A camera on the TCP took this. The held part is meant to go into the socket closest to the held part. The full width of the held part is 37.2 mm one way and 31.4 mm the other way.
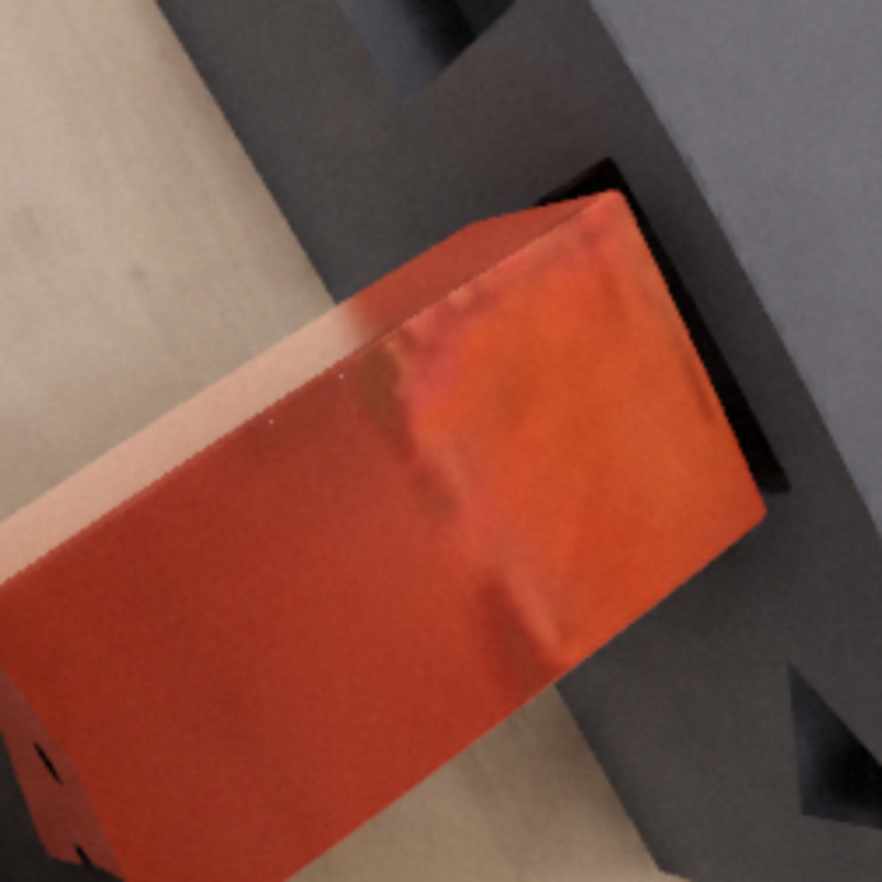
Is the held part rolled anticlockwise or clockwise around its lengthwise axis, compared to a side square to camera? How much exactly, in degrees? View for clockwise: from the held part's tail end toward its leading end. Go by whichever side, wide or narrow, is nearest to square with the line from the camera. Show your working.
Across its leading end, its midline runs from (542, 203) to (689, 499)
Square to the camera, that would run from (521, 215) to (715, 497)
So it's rolled about 17° clockwise
=> 17° clockwise
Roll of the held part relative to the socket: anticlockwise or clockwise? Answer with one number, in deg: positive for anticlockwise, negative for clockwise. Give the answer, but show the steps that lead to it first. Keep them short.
Across its leading end, its midline runs from (542, 203) to (689, 499)
Matched to the socket, that would run from (529, 208) to (704, 499)
So it's rolled about 9° clockwise
=> -9
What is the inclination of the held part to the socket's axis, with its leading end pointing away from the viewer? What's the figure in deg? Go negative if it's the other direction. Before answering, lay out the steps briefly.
Leading end at (619, 355)
50 mm back along its center line: (237, 617)
If it were straight, that would be at (232, 601)
The difference has a component of 5.3 px away from the viewer
At about 2.04 px/mm, that's 5.3 / 2.04 = 2.6 mm
Its tail end leans asin(2.6 / 50) = 3° that way, so its leading end points toward the viewer
=> -3
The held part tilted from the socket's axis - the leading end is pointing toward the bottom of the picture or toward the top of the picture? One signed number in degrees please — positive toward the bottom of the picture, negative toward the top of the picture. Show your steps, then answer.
Leading end at (619, 355)
50 mm back along its center line: (237, 617)
If it were straight, that would be at (232, 601)
The difference has a component of 16.4 px toward the bottom of the picture
At about 10.4 px/mm, that's 16.4 / 10.4 = 1.6 mm
Its tail end leans asin(1.6 / 50) = 2° that way, so its leading end points toward the top of the picture
=> -2
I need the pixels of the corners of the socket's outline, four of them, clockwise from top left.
(478, 237), (610, 154), (794, 491), (634, 513)
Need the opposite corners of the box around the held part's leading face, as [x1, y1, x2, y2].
[476, 185, 776, 512]
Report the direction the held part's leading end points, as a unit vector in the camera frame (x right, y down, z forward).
[0.80, -0.55, 0.25]
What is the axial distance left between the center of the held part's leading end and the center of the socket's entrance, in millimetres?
2.3
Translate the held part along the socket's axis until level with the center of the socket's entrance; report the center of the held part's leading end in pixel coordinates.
(635, 345)
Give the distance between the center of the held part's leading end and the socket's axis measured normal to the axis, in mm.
2.6
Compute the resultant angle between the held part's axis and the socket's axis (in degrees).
4
